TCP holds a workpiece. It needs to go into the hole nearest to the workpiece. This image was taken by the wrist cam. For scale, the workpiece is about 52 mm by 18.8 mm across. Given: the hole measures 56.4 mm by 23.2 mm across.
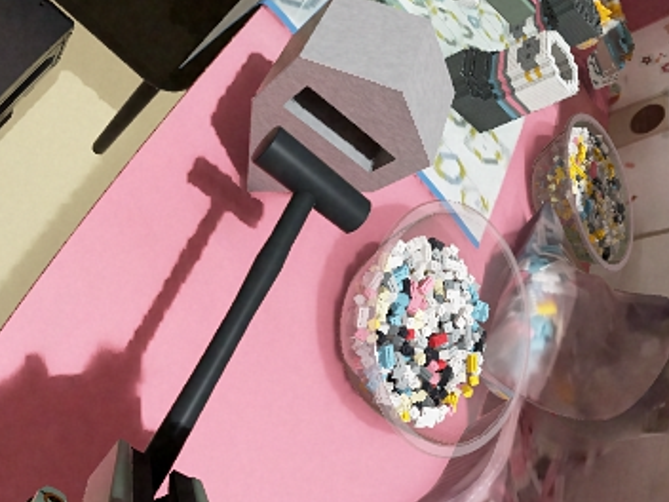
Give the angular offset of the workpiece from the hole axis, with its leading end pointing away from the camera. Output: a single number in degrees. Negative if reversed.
-4
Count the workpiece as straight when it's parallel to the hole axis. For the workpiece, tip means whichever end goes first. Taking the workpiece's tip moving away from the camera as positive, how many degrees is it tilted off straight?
-4°
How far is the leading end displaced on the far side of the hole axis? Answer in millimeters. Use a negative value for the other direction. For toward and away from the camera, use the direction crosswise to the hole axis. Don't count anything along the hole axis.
-16.6
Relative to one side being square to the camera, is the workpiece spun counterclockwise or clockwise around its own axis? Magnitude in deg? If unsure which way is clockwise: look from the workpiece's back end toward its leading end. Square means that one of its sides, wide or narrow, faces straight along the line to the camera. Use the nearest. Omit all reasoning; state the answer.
21° clockwise
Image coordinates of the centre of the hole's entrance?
[340, 131]
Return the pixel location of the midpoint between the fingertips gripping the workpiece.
[145, 486]
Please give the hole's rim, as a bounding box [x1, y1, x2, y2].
[282, 85, 397, 173]
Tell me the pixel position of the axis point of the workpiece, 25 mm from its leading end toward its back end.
[296, 211]
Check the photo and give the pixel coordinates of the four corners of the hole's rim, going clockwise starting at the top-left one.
[282, 105], [307, 85], [397, 158], [368, 173]
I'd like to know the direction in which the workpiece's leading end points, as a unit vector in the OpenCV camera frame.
[0.46, -0.78, 0.42]
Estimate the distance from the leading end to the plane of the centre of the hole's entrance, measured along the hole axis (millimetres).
32.3
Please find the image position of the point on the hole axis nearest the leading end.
[315, 183]
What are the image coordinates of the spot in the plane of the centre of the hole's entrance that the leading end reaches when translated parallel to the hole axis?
[347, 110]
